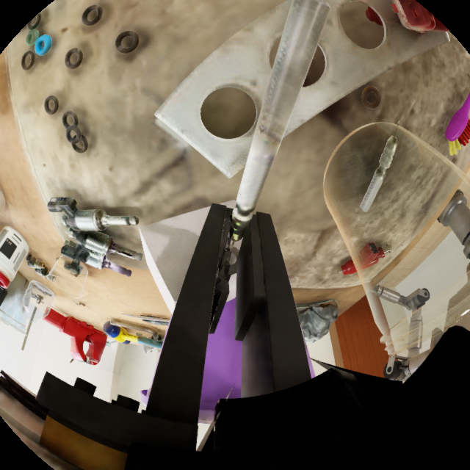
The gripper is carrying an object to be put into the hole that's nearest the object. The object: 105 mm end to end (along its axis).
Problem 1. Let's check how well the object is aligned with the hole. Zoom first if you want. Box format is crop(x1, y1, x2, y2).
crop(180, 180, 280, 280)
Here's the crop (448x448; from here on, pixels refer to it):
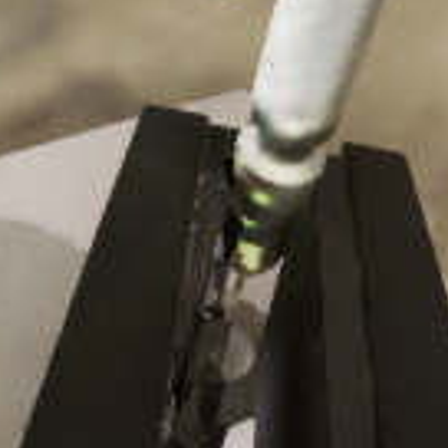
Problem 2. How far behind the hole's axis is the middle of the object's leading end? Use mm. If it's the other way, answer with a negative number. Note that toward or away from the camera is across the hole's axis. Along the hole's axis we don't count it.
5
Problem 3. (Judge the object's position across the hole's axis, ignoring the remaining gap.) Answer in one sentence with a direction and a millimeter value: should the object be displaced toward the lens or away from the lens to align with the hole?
It should be displaced 5 mm toward the lens.
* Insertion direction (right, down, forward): [-0.19, 0.68, 0.71]
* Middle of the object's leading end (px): [229, 310]
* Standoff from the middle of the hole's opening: 2 mm
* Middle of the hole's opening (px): [219, 351]
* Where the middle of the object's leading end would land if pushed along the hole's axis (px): [226, 321]
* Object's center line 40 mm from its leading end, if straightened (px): [310, 23]
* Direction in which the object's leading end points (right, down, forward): [-0.16, 0.49, 0.85]
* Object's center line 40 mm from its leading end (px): [301, 94]
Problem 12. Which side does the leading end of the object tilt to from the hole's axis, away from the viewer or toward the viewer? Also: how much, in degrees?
Away, 14 degrees
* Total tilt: 14 degrees
